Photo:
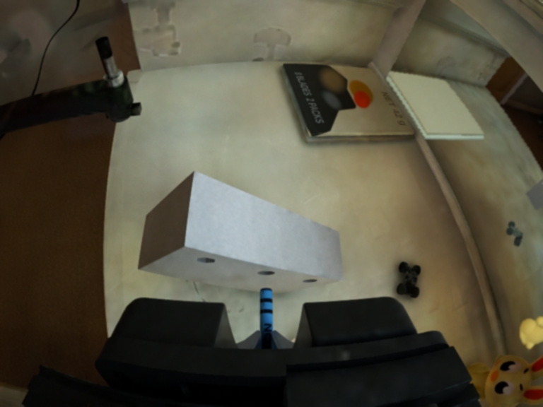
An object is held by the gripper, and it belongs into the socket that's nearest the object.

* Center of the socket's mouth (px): (266, 273)
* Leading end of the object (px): (266, 289)
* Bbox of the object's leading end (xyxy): [260, 287, 271, 291]
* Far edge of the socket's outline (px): (266, 275)
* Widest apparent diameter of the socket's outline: 18 px
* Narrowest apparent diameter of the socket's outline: 4 px
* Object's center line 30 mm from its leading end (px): (266, 335)
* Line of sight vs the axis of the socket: 77 degrees
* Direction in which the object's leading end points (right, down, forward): [-0.01, -0.81, 0.59]
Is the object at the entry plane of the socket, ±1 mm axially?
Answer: No
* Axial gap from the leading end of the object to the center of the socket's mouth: 11 mm
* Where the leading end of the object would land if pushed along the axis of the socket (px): (265, 273)
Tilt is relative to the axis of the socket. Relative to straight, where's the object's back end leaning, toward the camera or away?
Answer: It's leaning toward the camera.
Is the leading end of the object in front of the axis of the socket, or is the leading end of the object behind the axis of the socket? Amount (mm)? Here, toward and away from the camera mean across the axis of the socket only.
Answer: Hard to tell from this view: somewhere between 6 mm in front and 7 mm behind. A closer look or another angle would help.
